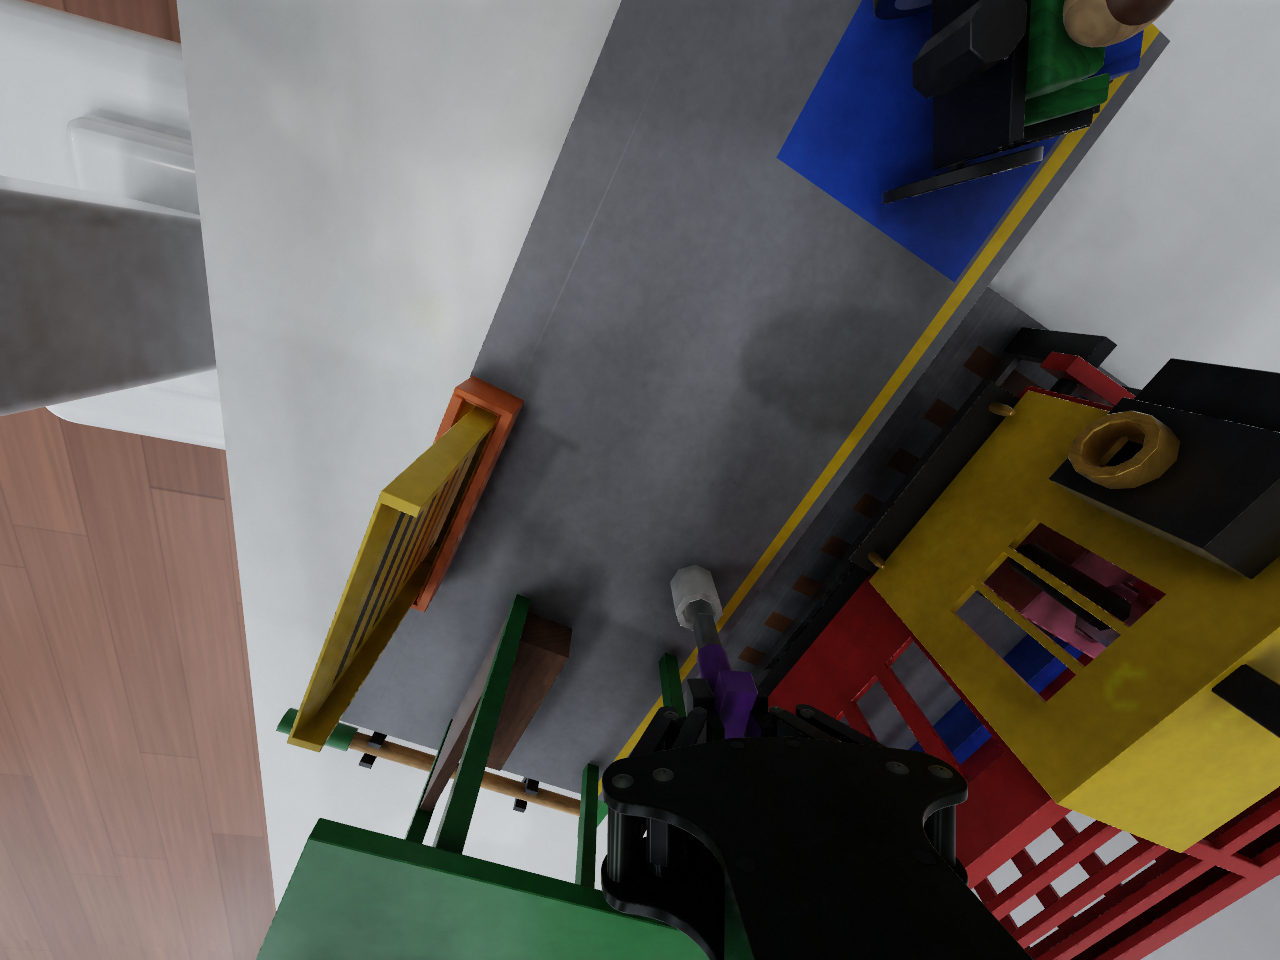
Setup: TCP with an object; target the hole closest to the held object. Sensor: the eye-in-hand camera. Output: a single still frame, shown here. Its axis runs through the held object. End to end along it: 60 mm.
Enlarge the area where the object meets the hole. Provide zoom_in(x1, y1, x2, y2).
zoom_in(650, 570, 760, 680)
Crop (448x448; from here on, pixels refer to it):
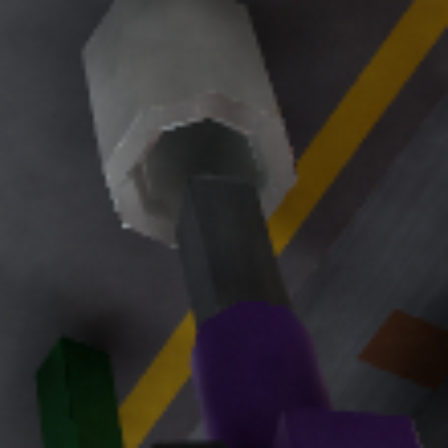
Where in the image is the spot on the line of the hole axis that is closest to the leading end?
(211, 212)
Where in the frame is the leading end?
(210, 193)
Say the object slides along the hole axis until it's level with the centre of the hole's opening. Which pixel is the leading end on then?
(201, 155)
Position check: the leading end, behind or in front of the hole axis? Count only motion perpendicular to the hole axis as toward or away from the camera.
In front
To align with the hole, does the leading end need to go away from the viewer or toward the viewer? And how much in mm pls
Away, 2.6 mm
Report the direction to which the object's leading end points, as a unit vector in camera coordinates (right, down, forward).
[-0.05, -0.39, 0.92]
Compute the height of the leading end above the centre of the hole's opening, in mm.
6.9 mm
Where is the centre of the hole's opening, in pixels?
(201, 174)
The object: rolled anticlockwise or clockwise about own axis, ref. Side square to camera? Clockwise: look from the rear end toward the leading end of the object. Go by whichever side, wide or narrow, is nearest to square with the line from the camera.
Clockwise
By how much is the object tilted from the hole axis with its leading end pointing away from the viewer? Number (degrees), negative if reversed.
0
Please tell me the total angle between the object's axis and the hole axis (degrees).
0 deg
